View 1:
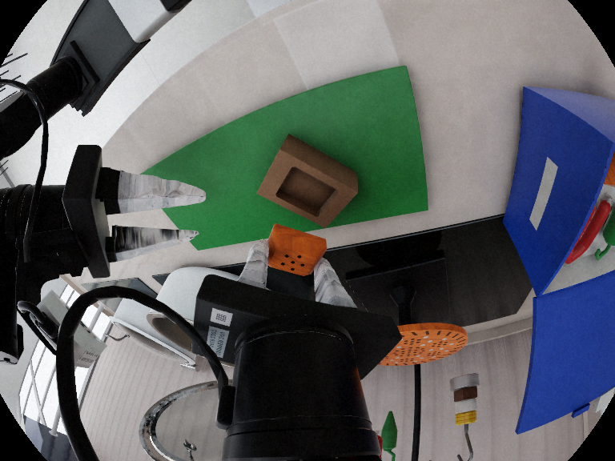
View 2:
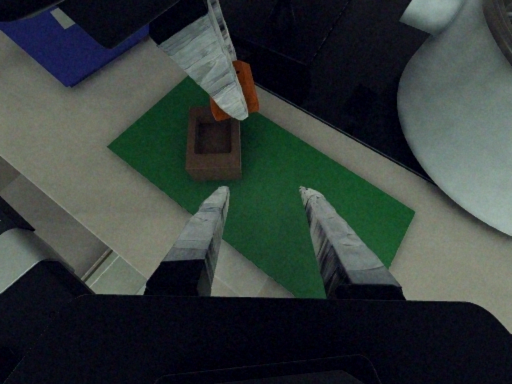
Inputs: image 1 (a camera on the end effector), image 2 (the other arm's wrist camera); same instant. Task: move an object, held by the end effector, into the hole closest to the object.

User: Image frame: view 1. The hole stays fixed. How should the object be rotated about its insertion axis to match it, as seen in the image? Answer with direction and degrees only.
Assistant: clockwise 7 degrees

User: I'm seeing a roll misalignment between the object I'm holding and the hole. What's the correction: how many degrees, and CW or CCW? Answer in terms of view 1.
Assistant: 7° CW

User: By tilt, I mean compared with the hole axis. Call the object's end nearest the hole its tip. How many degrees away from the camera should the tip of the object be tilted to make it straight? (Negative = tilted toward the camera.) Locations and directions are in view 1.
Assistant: -8°

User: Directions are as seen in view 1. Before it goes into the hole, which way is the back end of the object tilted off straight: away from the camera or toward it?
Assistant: The back end is tilted 8° toward the camera.

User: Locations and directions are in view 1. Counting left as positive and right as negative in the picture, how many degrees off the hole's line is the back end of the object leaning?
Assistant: -7°

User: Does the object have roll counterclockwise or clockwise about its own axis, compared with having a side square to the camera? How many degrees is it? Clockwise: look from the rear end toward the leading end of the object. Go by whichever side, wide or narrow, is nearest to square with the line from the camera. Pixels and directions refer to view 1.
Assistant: clockwise, 17°

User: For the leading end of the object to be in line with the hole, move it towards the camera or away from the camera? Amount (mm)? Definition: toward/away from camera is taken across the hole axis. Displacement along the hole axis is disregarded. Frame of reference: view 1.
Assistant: towards, 26 mm

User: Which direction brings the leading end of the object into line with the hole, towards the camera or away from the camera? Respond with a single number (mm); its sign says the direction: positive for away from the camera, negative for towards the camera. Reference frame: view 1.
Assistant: -26

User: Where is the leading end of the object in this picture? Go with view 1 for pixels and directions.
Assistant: [293, 245]

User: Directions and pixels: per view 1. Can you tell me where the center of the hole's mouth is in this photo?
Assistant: [306, 193]

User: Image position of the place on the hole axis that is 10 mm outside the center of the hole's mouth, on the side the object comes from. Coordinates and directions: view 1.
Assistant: [304, 200]

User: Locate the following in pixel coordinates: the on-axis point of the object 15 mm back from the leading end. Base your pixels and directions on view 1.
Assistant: [293, 258]

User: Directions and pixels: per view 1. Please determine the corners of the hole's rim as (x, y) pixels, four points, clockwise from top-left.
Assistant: [292, 165], [339, 191], [317, 217], [274, 195]

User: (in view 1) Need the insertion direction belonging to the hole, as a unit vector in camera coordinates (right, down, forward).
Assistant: [0.15, -0.70, 0.70]

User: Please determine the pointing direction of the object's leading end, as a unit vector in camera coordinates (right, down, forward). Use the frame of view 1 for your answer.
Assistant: [0.00, -0.63, 0.78]

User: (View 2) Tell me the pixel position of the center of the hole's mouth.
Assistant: [213, 134]

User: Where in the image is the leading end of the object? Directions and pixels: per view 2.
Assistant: [234, 98]

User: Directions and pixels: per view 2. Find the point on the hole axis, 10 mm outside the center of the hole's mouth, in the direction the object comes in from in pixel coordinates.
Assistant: [211, 127]

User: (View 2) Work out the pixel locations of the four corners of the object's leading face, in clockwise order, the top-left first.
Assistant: [212, 85], [250, 75], [259, 112], [217, 122]

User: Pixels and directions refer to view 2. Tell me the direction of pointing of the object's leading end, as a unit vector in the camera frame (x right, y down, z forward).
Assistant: [0.14, 0.35, 0.93]

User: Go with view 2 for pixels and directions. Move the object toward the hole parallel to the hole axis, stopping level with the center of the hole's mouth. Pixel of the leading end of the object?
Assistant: [237, 126]

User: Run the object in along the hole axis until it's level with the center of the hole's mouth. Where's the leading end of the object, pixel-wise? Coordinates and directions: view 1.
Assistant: [301, 215]

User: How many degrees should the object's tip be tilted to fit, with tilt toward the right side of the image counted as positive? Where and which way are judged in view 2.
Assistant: -9°

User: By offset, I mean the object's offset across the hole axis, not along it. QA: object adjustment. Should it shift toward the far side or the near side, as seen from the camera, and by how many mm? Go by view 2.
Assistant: Near side, 4 mm

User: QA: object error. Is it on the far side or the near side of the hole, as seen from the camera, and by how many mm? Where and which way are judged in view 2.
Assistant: Far side, 4 mm
